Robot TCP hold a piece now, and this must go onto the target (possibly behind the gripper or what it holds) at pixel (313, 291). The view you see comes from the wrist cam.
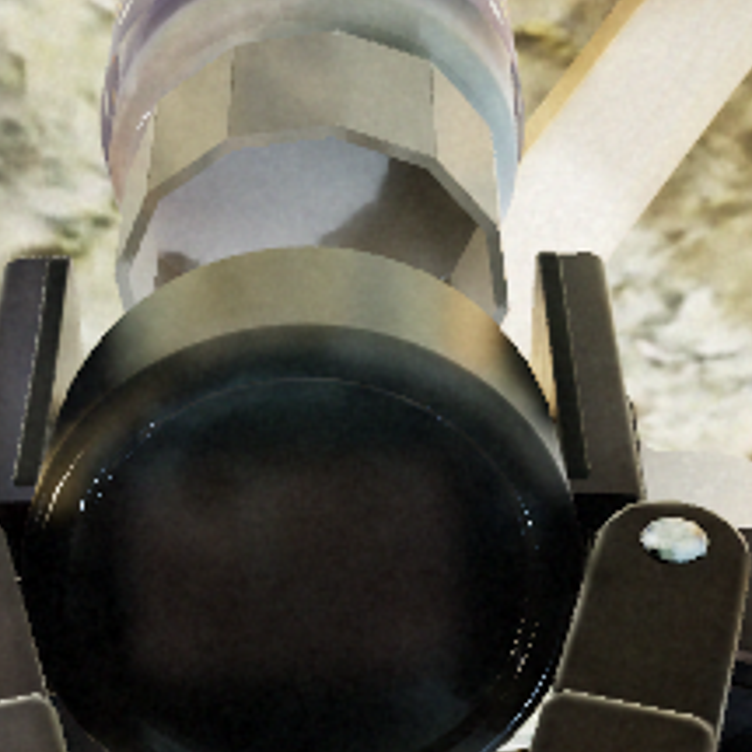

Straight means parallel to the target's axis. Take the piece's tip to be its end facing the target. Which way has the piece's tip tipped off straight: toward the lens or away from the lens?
Away from the lens, by 17°.

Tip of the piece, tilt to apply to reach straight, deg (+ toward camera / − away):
17°

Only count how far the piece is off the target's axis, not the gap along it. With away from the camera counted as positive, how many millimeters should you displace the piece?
2.3 mm

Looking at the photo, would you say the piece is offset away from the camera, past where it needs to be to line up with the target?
No
